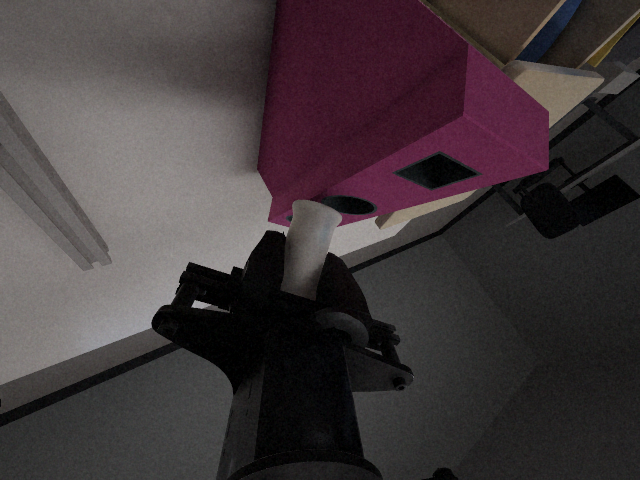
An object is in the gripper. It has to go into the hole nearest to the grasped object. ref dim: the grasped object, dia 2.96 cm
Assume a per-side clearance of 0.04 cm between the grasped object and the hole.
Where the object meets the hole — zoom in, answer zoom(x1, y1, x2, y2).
zoom(220, 130, 400, 310)
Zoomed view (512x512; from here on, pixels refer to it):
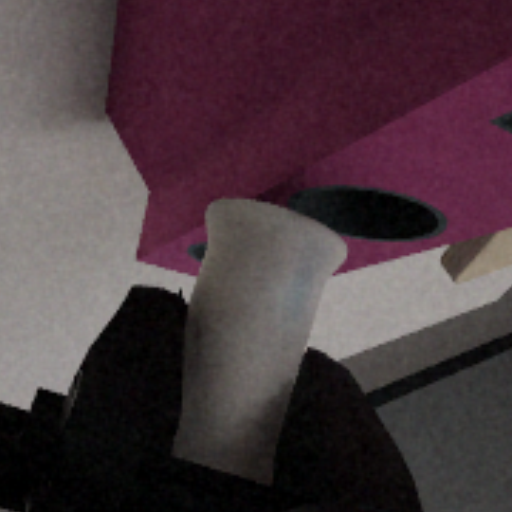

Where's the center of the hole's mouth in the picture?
(366, 216)

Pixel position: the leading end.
(278, 228)

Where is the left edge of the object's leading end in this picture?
(208, 208)

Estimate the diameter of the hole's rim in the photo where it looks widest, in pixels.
144 px

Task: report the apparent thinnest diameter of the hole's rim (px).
47 px

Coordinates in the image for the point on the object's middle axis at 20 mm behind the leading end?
(248, 321)

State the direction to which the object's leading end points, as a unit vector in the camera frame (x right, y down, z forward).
[0.29, -0.94, 0.19]

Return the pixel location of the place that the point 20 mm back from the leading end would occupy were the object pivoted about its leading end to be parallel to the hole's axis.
(261, 324)

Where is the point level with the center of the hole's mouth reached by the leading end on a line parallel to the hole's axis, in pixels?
(284, 191)

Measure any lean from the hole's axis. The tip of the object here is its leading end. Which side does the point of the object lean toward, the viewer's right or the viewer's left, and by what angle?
The viewer's right, 7°

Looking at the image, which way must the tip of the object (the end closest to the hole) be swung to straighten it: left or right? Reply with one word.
left

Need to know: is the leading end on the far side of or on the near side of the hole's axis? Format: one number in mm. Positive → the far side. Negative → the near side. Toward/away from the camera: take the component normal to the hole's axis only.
-6.9
